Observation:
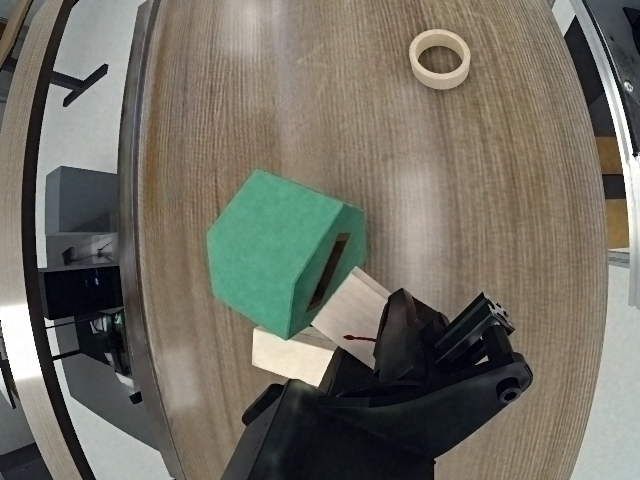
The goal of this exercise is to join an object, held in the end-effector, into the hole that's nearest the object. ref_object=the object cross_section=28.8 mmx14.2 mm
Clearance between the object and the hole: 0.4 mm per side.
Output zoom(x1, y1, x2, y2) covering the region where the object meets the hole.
zoom(240, 230, 430, 420)
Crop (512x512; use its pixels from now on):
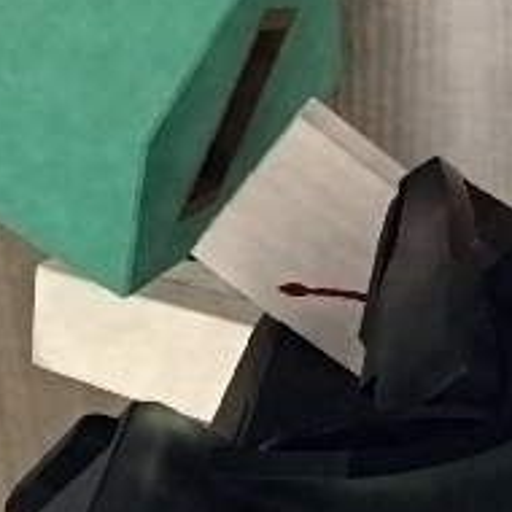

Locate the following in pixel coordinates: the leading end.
(250, 173)

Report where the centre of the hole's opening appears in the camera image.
(238, 113)

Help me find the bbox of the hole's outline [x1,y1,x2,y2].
[186, 27, 287, 204]

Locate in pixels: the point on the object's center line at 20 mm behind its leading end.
(351, 250)

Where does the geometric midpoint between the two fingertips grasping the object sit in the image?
(400, 271)

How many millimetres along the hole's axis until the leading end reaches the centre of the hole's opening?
6.2 mm

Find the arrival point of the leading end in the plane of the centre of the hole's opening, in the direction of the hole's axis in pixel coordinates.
(216, 156)

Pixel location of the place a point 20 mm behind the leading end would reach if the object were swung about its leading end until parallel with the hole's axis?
(365, 231)

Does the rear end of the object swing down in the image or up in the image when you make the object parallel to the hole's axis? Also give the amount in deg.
Up, 11°

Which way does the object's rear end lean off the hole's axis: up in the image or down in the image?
Down

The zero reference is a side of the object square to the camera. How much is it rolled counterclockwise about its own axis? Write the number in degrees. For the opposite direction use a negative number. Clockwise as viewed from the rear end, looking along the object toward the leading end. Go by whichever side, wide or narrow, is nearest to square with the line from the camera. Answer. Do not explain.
21

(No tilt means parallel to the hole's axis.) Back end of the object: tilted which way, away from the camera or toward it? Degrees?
Away from the camera, 13°

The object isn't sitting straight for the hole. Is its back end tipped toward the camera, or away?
Away

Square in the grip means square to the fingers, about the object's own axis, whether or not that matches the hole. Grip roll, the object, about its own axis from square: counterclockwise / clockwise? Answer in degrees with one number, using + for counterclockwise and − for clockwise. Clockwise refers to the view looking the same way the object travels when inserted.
-11

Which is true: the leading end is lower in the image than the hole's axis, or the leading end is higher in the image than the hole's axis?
Lower

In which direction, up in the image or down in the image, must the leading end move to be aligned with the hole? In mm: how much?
Up, 7.6 mm

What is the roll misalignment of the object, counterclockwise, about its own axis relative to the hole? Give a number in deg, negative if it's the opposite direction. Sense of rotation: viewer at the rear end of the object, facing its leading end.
2

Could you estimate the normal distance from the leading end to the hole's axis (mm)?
7.6 mm
